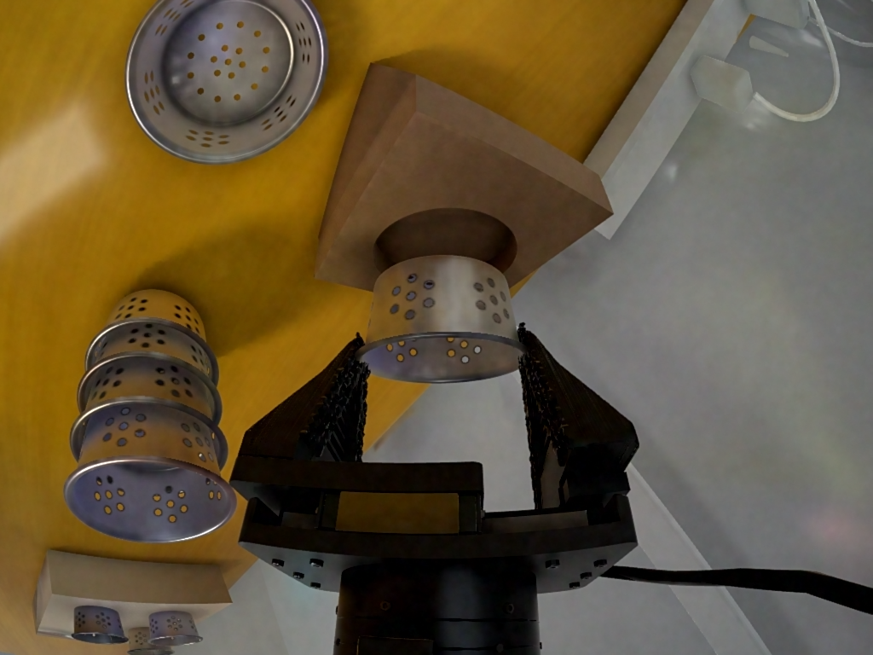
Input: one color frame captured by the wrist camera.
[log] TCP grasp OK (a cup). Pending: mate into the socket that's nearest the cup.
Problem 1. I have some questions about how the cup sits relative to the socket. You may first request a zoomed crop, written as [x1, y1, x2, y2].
[340, 130, 590, 380]
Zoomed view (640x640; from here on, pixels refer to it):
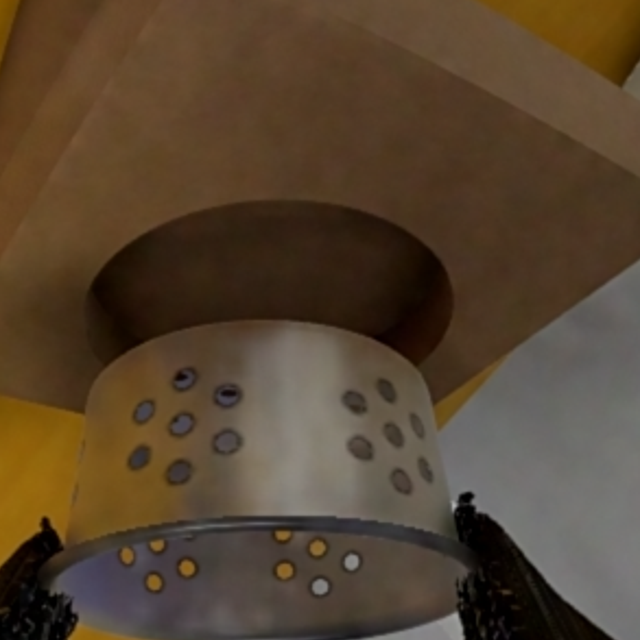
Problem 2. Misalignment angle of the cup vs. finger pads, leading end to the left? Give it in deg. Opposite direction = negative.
0
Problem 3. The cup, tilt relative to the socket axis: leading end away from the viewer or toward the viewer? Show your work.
Leading end at (258, 400)
30 mm back along its center line: (261, 563)
If it were straight, that would be at (267, 558)
The difference has a component of 5.5 px away from the viewer
At about 2.27 px/mm, that's 5.5 / 2.27 = 2.4 mm
Its tail end leans asin(2.4 / 30) = 5° that way, so its leading end points toward the viewer
Answer: Toward
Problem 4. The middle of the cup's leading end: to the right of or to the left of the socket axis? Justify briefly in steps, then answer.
Leading end at (258, 400), socket at (269, 323)
Gap along the axis ≈ 13.4 mm
Pushed straight in, it lands at (254, 338)
Its miss has a component of 15.5 px to the left
Scale that way ≈ 5.55 px/mm
Offset = 15.5 / 5.55 = 2.8 mm
Answer: Left
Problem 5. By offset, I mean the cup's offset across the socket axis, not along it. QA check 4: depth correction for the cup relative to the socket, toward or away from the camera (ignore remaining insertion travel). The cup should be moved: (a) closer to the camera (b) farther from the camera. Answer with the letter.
a
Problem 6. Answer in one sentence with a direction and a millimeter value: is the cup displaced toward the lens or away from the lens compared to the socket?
It is displaced 4.5 mm away from the lens.
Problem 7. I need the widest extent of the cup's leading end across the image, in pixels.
337 px
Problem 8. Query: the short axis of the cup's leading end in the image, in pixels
150 px
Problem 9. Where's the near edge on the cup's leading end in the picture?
(251, 314)
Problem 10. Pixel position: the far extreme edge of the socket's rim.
(273, 415)
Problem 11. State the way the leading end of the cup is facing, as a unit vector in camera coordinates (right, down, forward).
[-0.02, -0.94, 0.35]
